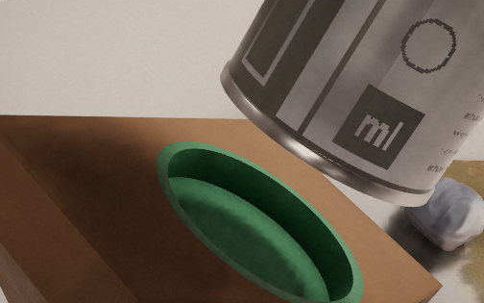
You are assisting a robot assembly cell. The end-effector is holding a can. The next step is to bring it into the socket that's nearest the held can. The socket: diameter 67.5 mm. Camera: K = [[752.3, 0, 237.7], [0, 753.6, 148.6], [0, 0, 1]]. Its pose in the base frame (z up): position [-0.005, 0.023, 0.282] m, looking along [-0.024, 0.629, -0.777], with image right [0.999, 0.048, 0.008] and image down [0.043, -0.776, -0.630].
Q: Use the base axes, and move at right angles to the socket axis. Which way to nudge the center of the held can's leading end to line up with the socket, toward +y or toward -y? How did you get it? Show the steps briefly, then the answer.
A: Move to the right ≈ 0.8 mm, along [0.82, -0.48, -0.31]
Move further from the camera ≈ 10.6 mm, along [0.24, 0.78, -0.58]
y: 0.8 × -0.48 + 10.6 × 0.78 = 7.9 mm
Final answer: +y
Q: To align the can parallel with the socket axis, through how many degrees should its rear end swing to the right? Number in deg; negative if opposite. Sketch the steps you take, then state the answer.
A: Leading end at [325, 132]
30 mm back along its center line: [384, 38]
If it were straight, that would be at [391, 43]
The difference has a component of 8.4 px to the left
At about 3.82 px/mm, that's 8.4 / 3.82 = 2.2 mm
Its rear end leans asin(2.2 / 30) = 4° that way, so its leading end points to the right
Final answer: 4
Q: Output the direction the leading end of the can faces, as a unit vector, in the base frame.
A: [-0.46, -0.44, -0.77]
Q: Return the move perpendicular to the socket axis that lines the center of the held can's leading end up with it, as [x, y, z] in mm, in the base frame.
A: [3.2, 7.9, -6.4]
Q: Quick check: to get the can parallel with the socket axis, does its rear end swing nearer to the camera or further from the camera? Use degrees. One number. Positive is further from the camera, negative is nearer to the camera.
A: 0
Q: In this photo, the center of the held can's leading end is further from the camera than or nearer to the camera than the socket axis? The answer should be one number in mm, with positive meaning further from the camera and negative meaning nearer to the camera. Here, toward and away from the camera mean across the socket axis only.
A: -10.6
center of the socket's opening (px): [263, 219]
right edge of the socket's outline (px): [352, 287]
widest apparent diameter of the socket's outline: 222 px
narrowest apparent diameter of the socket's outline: 89 px
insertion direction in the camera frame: [-0.54, 0.77, 0.34]
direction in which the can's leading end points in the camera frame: [-0.48, 0.81, 0.33]
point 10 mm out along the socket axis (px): [281, 195]
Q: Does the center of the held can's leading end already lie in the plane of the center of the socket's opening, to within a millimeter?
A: no
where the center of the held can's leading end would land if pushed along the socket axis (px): [252, 229]
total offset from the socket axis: 10.6 mm
